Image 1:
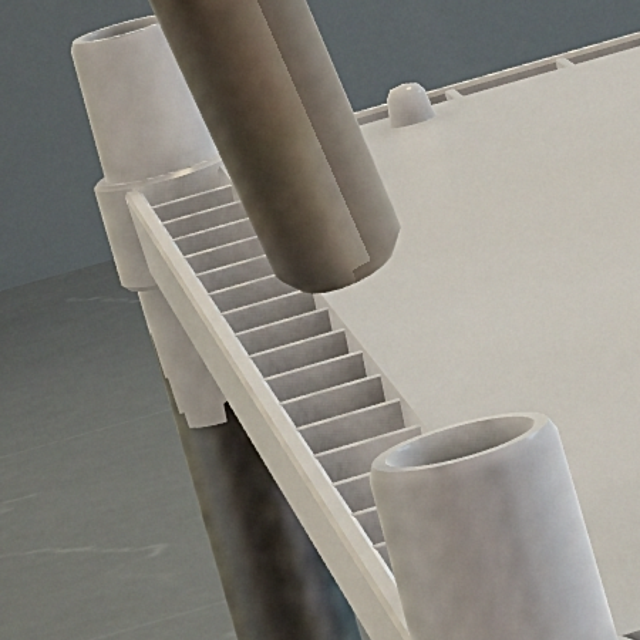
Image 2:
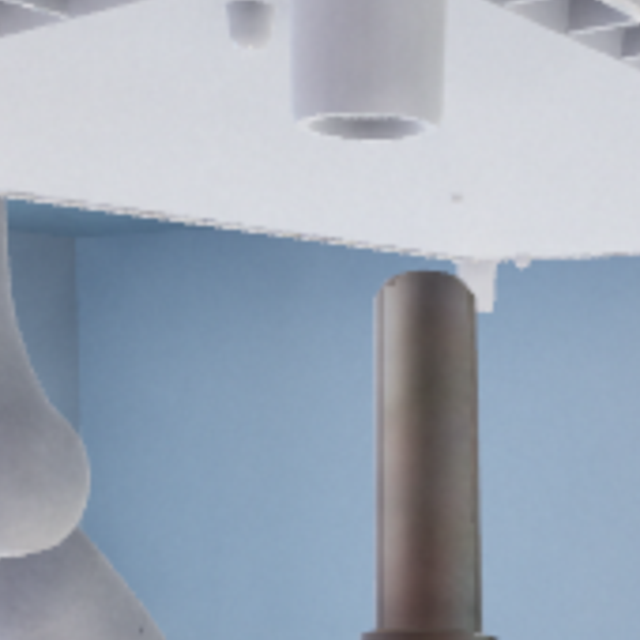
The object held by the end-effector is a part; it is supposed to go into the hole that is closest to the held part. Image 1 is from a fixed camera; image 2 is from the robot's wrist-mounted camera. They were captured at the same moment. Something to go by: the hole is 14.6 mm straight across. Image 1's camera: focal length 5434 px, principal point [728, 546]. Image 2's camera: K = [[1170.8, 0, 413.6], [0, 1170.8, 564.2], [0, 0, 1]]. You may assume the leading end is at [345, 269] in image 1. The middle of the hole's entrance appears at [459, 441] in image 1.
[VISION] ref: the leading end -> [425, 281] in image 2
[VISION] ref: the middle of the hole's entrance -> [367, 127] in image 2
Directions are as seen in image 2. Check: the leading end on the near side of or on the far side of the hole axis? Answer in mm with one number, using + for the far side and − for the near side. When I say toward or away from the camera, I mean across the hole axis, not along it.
0
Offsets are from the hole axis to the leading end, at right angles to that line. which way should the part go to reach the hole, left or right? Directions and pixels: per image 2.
left
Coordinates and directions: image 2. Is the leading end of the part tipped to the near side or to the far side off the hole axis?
far side
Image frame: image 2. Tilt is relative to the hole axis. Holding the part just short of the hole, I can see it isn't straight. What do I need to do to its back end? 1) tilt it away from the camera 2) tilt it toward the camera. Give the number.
1
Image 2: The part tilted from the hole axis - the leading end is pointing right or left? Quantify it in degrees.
1° right
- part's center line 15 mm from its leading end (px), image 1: [292, 142]
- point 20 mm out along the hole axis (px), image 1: [409, 256]
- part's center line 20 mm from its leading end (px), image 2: [421, 427]
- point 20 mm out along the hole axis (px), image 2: [365, 282]
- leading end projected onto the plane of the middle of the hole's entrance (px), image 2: [428, 129]
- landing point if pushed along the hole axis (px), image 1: [395, 449]
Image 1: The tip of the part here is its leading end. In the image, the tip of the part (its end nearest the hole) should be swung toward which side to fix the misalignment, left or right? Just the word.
left
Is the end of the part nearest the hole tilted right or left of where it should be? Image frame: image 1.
right
